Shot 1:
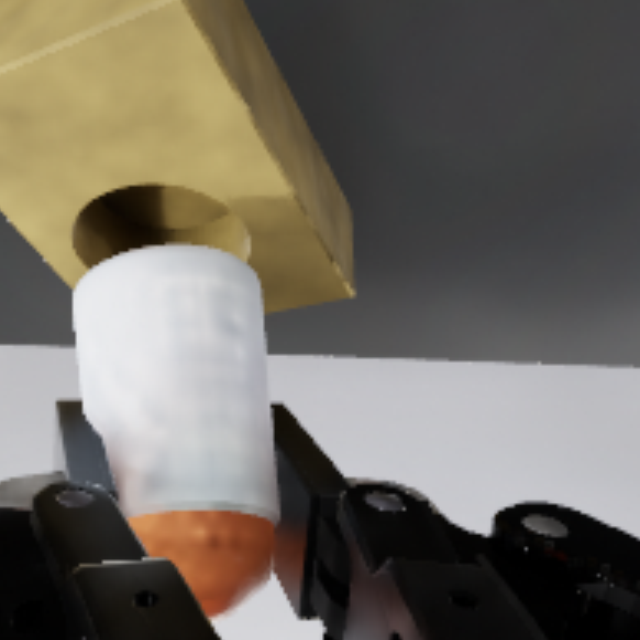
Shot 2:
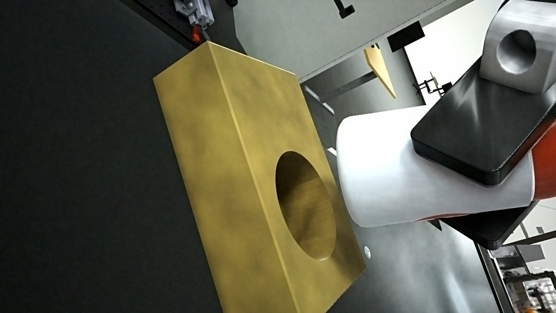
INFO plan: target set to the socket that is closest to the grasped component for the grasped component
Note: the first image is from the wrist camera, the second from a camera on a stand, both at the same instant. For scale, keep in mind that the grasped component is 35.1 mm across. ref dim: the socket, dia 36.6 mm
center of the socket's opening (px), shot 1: x=158, y=244
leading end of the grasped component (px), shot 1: x=163, y=286
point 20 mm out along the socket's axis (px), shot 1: x=149, y=324
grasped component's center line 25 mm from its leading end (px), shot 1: x=175, y=410
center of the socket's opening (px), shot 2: x=308, y=203
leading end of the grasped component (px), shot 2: x=350, y=172
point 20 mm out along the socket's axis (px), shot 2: x=365, y=183
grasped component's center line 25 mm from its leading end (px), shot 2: x=434, y=160
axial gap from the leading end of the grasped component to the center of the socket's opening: 15.4 mm
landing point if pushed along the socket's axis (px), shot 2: x=309, y=187
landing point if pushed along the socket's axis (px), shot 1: x=170, y=224

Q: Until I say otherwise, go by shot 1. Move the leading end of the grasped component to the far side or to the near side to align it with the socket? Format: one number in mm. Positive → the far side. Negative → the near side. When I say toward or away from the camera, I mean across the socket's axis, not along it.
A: 6.7

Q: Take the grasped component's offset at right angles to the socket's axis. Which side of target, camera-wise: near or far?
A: Near.

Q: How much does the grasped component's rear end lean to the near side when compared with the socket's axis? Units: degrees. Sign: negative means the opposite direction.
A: -8.0

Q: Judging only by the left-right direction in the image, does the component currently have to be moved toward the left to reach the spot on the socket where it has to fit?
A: Yes

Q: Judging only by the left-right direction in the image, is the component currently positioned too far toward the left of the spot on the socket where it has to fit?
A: No

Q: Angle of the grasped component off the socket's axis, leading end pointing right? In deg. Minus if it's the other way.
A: -9.9

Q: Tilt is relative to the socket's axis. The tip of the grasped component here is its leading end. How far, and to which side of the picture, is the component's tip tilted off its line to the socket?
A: 9.9° to the left
